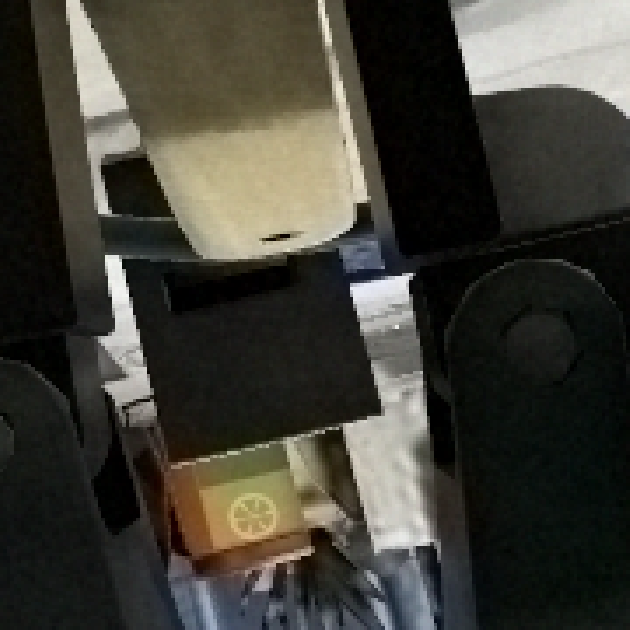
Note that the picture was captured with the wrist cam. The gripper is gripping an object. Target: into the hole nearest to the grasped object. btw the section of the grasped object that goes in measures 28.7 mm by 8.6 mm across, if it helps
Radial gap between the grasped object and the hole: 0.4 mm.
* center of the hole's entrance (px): (230, 279)
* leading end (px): (276, 233)
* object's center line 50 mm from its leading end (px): (259, 177)
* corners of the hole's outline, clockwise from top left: (159, 274), (291, 243), (302, 283), (169, 314)
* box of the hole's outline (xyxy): [159, 243, 302, 314]
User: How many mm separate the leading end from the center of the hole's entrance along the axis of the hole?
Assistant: Can't tell exactly from nearly end-on: probably 28 to 61 mm. A side view would settle it.
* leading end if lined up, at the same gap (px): (229, 248)
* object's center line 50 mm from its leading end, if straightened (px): (284, 182)
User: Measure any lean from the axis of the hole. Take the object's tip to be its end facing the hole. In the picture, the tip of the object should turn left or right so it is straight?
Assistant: left
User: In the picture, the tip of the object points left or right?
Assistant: right
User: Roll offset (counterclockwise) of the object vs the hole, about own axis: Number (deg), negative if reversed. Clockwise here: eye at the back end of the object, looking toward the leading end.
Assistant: -3
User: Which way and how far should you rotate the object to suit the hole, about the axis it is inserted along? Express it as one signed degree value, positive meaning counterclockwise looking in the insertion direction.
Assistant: +3°
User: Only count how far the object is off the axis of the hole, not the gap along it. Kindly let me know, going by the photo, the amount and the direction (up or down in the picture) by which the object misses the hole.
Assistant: Up, 3 mm
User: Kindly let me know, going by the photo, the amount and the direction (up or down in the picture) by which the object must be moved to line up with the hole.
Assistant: Down, 3 mm
